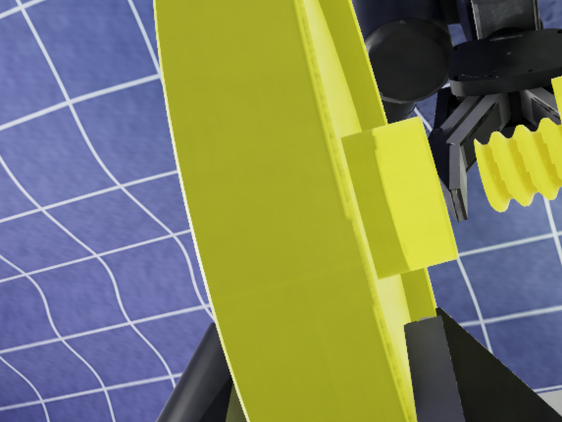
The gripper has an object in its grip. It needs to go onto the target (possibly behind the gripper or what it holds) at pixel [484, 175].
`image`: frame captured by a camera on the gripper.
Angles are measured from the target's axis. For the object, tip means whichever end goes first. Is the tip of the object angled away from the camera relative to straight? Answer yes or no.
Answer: yes
